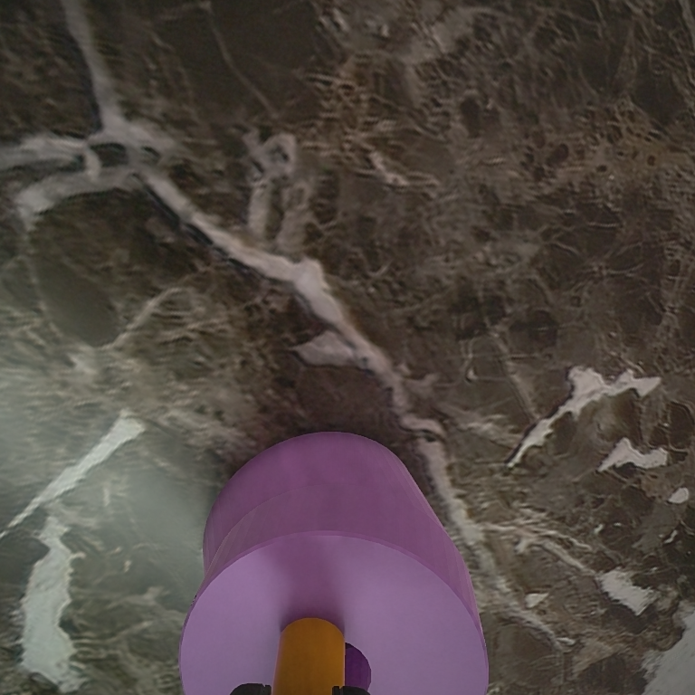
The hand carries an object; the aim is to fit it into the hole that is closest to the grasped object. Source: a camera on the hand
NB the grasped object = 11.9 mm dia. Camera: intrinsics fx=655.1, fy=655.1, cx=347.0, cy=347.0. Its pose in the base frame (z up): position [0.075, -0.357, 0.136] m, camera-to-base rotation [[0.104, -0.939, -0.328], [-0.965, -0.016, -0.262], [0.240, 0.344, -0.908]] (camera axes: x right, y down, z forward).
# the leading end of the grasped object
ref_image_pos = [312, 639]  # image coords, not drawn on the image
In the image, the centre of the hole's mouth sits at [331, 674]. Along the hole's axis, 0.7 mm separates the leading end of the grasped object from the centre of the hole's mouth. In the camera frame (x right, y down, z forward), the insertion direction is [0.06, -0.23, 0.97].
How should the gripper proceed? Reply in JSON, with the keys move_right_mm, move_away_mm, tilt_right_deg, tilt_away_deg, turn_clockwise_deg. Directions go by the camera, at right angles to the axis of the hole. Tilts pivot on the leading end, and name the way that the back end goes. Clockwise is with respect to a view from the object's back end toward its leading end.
{"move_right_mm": 4.3, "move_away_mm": 7.2, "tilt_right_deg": -3, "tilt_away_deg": -5, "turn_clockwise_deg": 0}
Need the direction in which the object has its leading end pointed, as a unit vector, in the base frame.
[-0.01, -0.25, -0.97]
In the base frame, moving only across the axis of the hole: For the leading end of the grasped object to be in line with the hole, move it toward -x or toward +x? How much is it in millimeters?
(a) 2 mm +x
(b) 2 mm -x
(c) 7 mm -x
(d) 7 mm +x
c
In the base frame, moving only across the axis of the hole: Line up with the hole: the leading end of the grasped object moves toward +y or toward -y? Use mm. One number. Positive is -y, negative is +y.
4
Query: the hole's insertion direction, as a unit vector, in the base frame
[-0.10, -0.31, -0.95]
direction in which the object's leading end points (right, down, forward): [0.01, -0.32, 0.95]
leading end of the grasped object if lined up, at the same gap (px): [330, 676]
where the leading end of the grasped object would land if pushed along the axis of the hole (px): [312, 637]
